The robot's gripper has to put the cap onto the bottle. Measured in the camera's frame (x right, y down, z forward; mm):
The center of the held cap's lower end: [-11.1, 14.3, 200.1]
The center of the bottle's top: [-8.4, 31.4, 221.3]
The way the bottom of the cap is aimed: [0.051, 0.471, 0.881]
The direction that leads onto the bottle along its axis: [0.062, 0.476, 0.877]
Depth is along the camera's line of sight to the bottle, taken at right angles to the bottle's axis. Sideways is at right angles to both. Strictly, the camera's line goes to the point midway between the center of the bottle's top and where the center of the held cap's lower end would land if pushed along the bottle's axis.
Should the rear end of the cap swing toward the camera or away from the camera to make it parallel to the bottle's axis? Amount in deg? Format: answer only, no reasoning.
away, 1 degree
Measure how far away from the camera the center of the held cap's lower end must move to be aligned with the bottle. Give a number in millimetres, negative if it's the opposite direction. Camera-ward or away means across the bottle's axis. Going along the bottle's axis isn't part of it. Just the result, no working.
-5.0
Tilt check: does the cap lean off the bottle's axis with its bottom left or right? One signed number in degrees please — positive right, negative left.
0
